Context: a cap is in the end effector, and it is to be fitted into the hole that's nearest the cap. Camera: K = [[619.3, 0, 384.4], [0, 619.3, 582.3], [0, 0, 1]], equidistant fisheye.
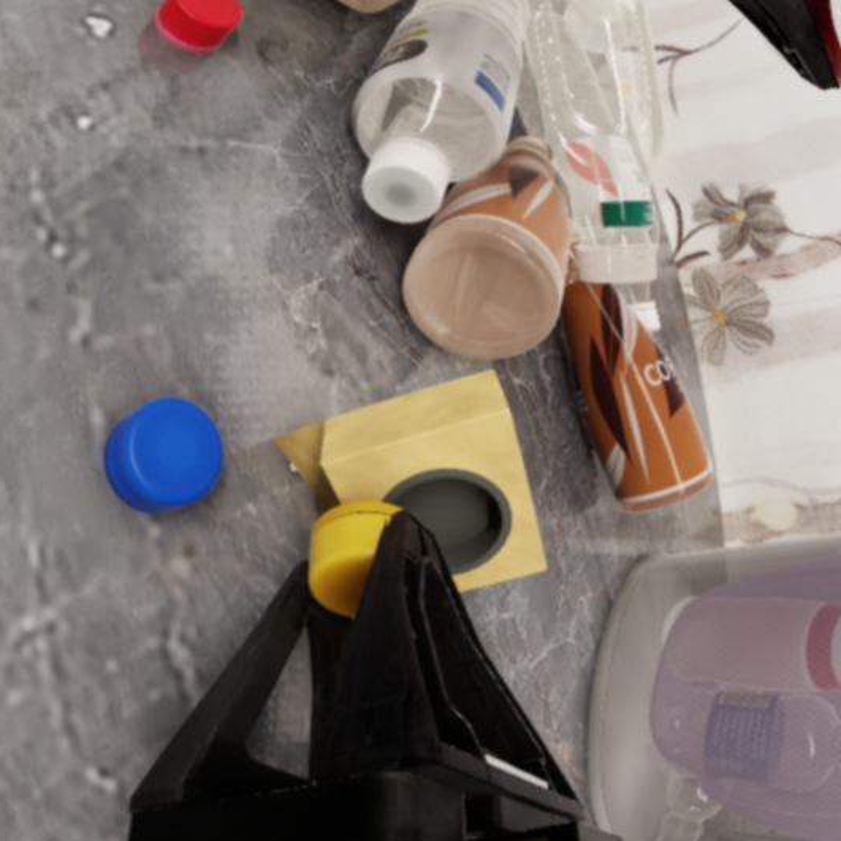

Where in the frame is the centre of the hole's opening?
(443, 526)
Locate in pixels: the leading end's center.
(367, 538)
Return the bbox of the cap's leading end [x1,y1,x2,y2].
[311, 500, 424, 572]
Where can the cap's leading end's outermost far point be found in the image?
(373, 572)
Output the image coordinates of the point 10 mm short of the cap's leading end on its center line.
(367, 569)
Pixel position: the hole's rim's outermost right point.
(502, 522)
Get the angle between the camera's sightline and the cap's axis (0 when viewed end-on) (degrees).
51 degrees
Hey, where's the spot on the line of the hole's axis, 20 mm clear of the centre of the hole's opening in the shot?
(450, 575)
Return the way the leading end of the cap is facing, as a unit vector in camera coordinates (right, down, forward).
[0.00, -0.82, 0.58]
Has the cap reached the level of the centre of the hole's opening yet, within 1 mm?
No
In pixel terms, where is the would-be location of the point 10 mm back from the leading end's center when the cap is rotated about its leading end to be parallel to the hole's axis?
(367, 564)
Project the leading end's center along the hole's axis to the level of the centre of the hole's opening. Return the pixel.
(368, 520)
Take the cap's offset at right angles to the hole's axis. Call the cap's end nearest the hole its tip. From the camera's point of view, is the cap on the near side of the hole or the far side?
The near side.
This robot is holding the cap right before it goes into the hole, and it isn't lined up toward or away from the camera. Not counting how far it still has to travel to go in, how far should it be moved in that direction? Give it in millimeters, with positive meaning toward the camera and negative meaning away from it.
-3.9 mm
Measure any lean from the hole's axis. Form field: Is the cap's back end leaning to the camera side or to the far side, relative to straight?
The back end leans 10° to the far side.
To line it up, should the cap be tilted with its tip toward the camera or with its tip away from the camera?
Tilt it 10° with its tip away from the camera.
